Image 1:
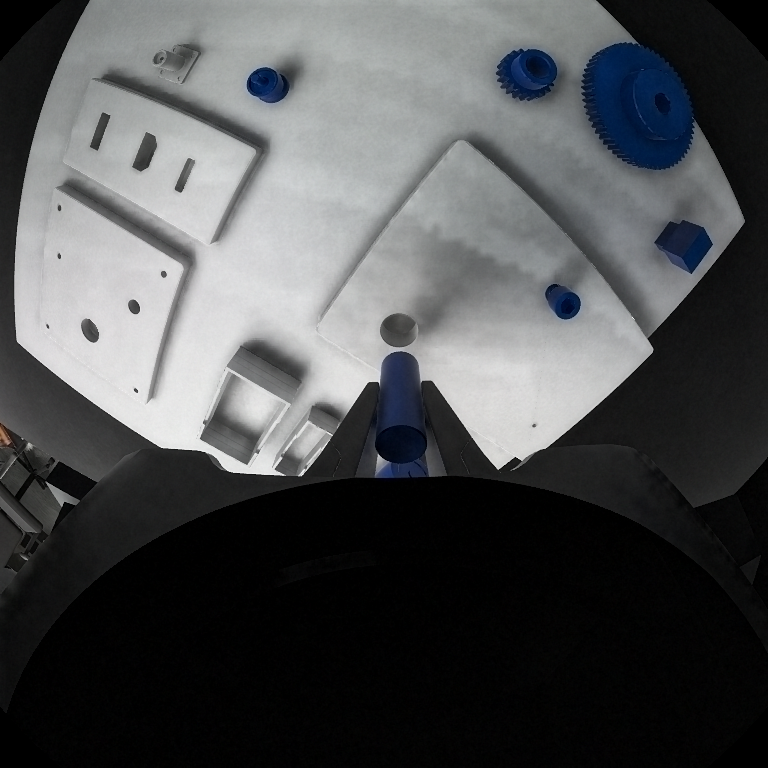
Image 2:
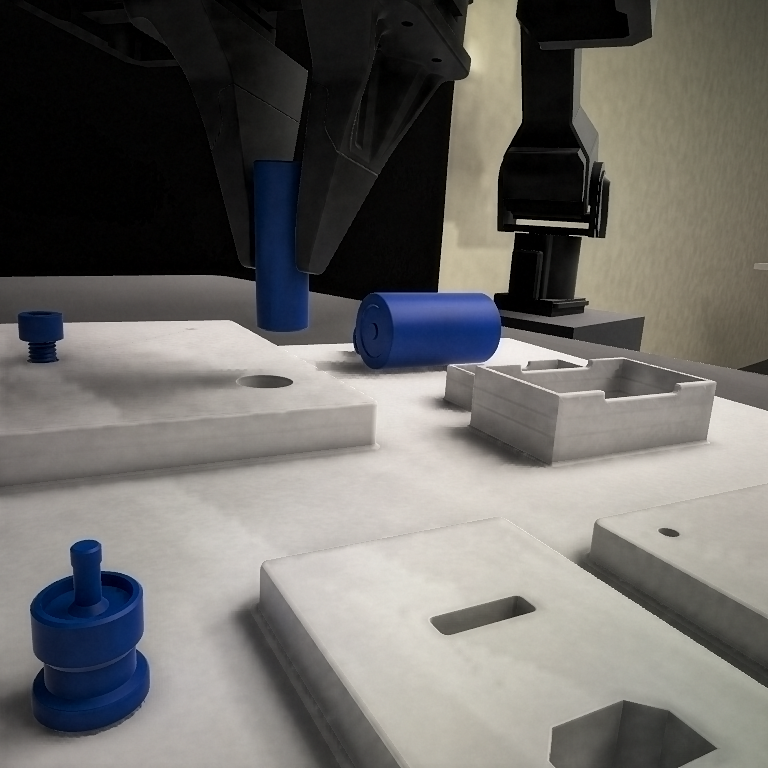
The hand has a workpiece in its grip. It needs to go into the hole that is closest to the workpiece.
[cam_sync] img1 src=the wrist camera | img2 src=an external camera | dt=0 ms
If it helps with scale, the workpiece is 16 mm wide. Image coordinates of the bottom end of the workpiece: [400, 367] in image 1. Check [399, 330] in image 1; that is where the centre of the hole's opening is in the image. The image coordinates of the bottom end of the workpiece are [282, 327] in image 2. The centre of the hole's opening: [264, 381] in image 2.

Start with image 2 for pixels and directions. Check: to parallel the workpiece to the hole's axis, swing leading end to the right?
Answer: no
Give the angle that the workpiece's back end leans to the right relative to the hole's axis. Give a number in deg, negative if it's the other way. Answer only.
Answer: -2
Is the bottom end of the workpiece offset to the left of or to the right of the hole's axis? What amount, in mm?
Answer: right, 5.1 mm
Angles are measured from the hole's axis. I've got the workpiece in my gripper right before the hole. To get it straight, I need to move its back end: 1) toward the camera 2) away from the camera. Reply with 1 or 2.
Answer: 2
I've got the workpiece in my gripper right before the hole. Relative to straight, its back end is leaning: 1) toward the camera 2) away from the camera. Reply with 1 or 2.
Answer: 1
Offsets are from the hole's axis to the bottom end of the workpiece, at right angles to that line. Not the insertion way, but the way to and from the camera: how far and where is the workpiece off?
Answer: 8.4 mm too far from the camera
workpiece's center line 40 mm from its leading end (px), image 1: [400, 427]
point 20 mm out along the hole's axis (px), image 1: [399, 353]
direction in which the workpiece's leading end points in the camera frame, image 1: [0.03, -0.53, 0.85]
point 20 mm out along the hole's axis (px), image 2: [266, 315]
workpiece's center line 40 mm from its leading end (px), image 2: [281, 193]
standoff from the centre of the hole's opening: 15.4 mm
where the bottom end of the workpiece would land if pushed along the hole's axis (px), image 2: [281, 375]
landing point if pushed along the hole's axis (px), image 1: [399, 350]
